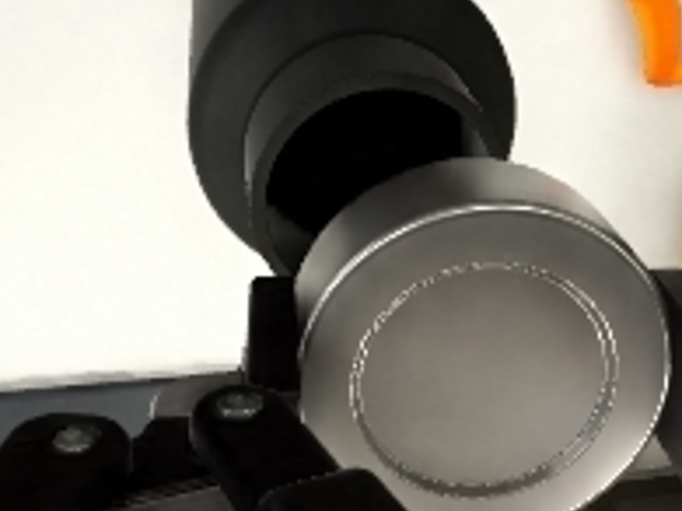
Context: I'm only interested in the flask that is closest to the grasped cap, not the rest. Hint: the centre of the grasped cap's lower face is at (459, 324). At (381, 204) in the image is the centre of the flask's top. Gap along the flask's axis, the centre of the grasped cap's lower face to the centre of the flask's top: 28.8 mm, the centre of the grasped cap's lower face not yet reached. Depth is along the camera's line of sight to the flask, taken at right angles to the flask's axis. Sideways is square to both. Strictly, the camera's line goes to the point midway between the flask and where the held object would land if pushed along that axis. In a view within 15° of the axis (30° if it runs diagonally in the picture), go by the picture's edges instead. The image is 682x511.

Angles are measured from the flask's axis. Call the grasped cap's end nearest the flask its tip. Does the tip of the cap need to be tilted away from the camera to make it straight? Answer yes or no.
no
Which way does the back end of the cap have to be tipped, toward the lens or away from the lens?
Away from the lens
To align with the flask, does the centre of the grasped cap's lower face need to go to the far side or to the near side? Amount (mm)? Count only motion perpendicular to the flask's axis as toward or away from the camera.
12 mm to the near side
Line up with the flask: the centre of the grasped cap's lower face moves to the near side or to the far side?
near side
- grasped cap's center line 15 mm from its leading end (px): (475, 365)
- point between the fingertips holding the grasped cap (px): (460, 312)
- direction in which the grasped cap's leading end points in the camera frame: [-0.02, -0.43, 0.90]
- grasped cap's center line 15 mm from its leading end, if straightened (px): (480, 372)
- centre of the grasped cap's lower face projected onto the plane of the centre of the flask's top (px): (427, 249)
